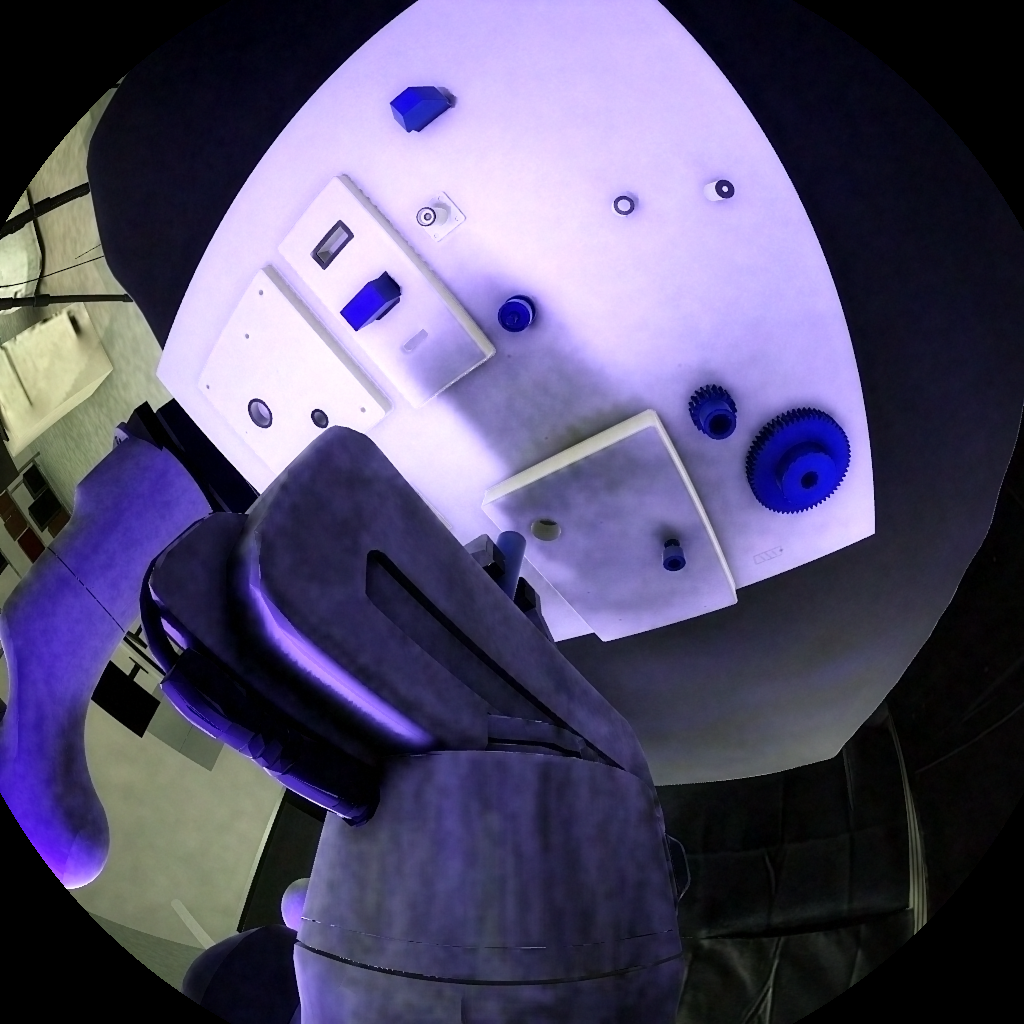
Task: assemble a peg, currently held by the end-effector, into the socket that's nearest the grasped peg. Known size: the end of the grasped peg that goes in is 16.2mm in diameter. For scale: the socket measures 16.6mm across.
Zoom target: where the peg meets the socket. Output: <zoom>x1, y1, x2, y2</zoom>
<zoom>430, 460, 600, 630</zoom>
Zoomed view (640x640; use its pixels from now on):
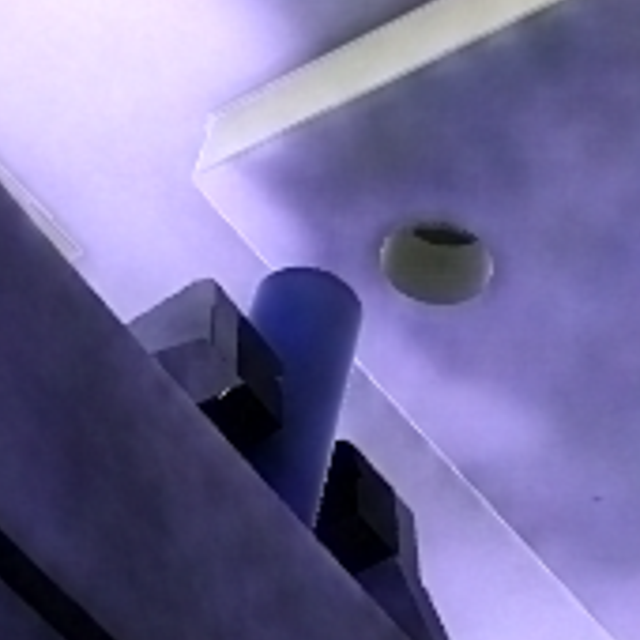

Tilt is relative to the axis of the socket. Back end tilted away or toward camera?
toward

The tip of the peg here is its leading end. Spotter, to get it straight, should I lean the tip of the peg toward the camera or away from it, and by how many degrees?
Toward the camera, 6°
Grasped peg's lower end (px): (308, 309)
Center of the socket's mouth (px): (436, 264)
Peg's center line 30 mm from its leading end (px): (264, 456)
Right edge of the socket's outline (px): (490, 276)
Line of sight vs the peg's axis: 40°
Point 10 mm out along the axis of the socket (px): (427, 311)
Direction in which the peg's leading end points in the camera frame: [0.18, -0.56, 0.81]
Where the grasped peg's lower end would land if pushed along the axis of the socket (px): (328, 232)
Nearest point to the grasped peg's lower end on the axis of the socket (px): (421, 343)
